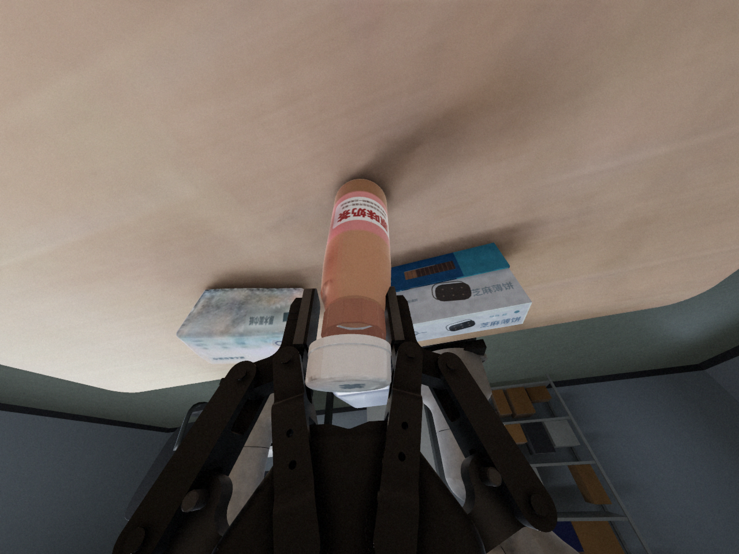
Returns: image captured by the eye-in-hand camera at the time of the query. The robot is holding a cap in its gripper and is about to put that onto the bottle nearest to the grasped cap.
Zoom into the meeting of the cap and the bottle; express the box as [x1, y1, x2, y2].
[290, 290, 410, 410]
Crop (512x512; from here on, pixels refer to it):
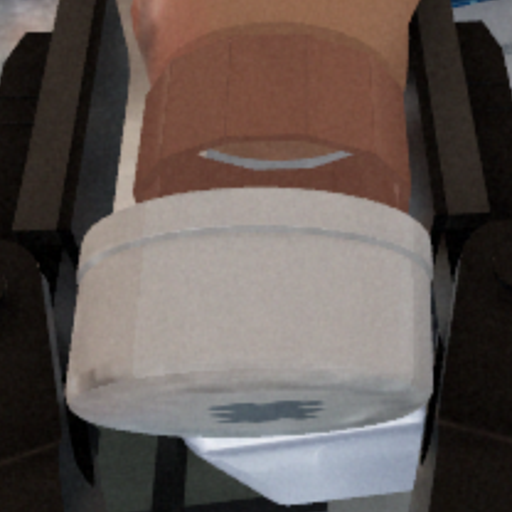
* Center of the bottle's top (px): (274, 208)
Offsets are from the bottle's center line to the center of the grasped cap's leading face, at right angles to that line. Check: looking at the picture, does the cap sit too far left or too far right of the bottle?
Too far left
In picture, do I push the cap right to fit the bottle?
Yes
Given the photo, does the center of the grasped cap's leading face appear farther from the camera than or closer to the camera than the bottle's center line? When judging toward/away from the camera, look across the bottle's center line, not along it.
Closer
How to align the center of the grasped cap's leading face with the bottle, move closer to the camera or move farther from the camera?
Farther
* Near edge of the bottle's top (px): (276, 134)
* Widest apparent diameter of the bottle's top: 278 px
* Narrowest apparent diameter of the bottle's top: 131 px
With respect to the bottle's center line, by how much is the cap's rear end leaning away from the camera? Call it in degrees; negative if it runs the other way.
+7
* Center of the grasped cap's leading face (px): (258, 250)
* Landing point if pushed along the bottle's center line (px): (259, 198)
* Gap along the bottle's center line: 6.6 mm
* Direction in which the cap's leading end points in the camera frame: [-0.03, -0.81, 0.58]
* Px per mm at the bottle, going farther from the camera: 3.8
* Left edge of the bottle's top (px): (132, 209)
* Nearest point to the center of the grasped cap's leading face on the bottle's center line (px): (273, 259)
